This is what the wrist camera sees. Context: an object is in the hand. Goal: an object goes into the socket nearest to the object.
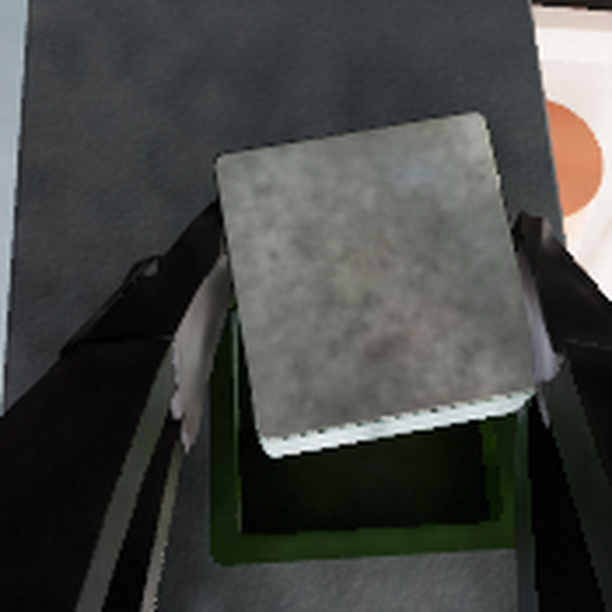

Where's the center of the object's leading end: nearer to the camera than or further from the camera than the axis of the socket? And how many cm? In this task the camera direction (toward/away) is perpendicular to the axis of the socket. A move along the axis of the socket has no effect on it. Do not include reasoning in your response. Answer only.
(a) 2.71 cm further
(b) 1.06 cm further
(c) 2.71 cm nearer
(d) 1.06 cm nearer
b
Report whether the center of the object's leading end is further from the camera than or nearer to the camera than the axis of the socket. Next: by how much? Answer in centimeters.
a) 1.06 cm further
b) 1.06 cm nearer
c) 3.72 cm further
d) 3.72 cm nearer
a
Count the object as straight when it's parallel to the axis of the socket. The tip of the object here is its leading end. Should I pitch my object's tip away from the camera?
No.
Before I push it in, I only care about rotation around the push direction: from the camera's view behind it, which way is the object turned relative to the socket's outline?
Counterclockwise
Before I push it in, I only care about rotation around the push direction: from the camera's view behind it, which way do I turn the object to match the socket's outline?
Clockwise
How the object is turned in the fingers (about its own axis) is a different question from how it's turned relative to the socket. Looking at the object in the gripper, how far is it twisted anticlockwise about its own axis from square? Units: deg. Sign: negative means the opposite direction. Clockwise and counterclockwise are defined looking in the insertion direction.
13.6
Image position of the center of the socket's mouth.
(362, 394)
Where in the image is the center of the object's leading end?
(369, 303)
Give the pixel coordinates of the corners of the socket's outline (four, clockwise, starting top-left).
(231, 276), (476, 266), (504, 521), (236, 536)
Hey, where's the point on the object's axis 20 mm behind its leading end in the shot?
(374, 271)
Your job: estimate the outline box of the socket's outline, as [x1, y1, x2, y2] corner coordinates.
[231, 266, 504, 536]
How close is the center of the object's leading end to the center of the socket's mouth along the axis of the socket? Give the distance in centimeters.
0.91 cm
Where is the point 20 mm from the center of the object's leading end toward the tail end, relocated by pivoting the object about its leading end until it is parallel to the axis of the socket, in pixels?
(376, 247)
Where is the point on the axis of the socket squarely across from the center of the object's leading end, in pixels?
(365, 375)
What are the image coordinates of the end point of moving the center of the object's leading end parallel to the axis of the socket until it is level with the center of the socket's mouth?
(366, 325)
